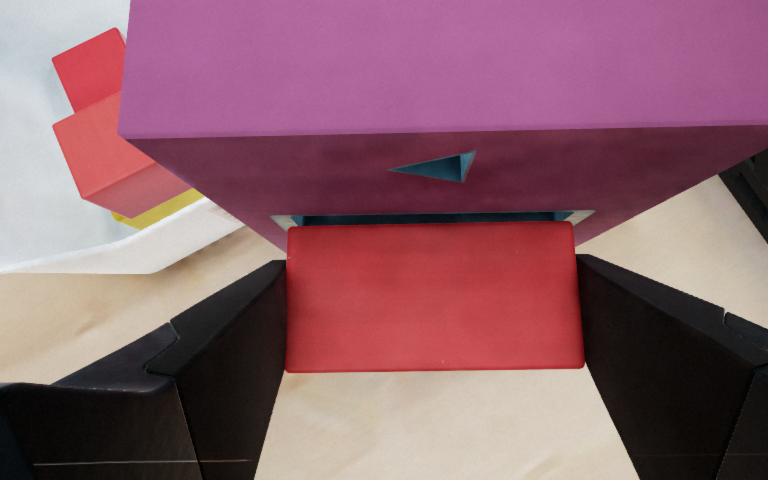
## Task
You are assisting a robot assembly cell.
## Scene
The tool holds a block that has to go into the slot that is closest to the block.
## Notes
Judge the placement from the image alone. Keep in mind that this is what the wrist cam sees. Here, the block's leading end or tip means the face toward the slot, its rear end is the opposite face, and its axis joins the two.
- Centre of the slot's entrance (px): (429, 222)
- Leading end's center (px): (427, 229)
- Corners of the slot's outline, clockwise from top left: (289, 216), (575, 211), (553, 227), (303, 231)
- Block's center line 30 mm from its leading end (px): (431, 366)
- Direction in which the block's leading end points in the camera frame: [-0.02, -0.98, 0.19]
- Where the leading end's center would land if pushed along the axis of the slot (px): (426, 220)
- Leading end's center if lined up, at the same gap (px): (429, 231)
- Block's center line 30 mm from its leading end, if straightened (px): (430, 366)

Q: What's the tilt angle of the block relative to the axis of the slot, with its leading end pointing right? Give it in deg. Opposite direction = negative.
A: 0

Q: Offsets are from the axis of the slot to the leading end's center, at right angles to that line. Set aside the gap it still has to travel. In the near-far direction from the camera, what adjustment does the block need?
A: Move it farther from the camera.

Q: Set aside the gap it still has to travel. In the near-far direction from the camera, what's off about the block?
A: It's too near the camera.

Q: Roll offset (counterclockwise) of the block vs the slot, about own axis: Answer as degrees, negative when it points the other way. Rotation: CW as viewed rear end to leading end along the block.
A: -1
